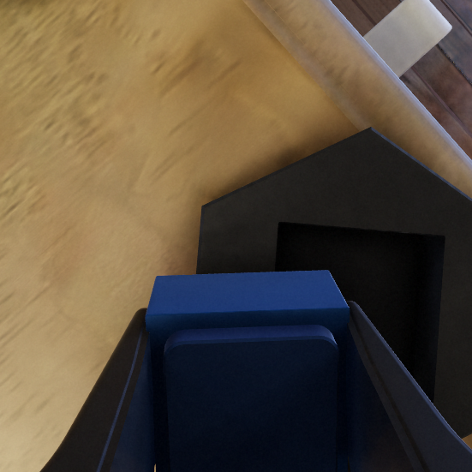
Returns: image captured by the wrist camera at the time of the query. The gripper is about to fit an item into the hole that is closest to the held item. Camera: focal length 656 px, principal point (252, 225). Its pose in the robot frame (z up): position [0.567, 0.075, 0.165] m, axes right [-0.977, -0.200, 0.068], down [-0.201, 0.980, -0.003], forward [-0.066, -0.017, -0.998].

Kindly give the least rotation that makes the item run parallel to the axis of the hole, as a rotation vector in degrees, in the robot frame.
[14, 3, 0]

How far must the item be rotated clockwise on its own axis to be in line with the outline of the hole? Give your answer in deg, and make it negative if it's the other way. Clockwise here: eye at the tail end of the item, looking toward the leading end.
7

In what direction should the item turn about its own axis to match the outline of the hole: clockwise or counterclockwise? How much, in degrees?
clockwise, 7°
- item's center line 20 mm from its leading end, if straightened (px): (252, 376)
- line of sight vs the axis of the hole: 15°

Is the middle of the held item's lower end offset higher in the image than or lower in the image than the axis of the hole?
lower

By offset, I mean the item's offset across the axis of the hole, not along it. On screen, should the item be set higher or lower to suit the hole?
higher
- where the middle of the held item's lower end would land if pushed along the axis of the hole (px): (241, 340)

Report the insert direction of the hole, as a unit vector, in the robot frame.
[0.00, 0.00, -1.00]

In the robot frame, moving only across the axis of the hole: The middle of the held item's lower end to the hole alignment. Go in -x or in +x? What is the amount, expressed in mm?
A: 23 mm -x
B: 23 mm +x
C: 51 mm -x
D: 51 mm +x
A
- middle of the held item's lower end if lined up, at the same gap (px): (372, 322)
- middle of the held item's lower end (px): (245, 352)

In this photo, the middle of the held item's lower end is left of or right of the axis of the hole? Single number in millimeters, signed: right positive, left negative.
-25

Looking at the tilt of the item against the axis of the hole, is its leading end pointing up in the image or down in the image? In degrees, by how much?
up, 14°

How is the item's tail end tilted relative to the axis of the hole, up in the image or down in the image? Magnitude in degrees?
down, 14°
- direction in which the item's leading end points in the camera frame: [-0.06, -0.24, 0.97]
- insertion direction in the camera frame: [-0.07, 0.00, 1.00]

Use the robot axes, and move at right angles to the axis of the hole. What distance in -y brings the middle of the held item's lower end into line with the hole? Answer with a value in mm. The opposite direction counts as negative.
10
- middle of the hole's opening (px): (356, 313)
